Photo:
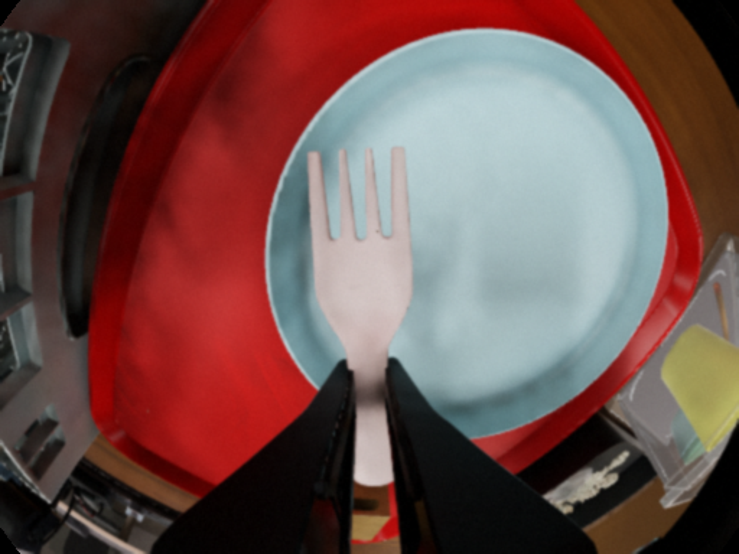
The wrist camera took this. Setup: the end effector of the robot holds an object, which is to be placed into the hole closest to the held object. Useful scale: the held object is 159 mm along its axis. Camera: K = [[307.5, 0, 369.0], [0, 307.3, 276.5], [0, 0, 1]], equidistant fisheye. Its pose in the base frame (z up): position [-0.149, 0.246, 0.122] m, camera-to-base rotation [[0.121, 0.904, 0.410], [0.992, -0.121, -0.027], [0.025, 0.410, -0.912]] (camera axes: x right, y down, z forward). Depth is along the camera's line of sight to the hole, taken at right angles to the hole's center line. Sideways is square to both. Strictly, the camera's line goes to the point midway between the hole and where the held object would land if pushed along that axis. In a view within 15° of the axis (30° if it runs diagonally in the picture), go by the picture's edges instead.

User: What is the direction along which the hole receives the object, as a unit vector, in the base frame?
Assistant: [0.94, -0.33, 0.00]

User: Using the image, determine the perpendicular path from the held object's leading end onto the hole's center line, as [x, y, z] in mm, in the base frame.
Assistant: [-1.7, -4.9, 3.4]

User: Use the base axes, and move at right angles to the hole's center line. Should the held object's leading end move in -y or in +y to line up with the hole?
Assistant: -y

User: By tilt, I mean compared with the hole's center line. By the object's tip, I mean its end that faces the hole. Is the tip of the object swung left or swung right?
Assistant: It's swung right.

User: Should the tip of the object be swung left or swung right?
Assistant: It should be swung left.

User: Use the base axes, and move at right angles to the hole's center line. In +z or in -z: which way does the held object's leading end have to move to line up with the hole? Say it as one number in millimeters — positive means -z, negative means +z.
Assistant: -3.4

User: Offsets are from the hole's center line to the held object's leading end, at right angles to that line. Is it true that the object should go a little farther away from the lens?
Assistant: No

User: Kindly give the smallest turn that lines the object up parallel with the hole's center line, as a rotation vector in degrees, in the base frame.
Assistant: [-2, -5, -15]

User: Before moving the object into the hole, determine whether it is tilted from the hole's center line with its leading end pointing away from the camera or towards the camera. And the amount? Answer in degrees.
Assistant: Away, 11°

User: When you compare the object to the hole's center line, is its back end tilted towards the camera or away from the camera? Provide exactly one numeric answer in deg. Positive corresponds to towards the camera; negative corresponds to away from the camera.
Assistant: 11

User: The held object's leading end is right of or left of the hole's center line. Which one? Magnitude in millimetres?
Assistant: Right, 3.3 mm
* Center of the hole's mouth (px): [357, 504]
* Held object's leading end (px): [375, 483]
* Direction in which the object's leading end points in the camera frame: [0.04, 0.87, 0.49]
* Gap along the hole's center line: 23.1 mm
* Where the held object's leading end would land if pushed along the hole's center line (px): [366, 500]
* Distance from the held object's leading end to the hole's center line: 6.2 mm
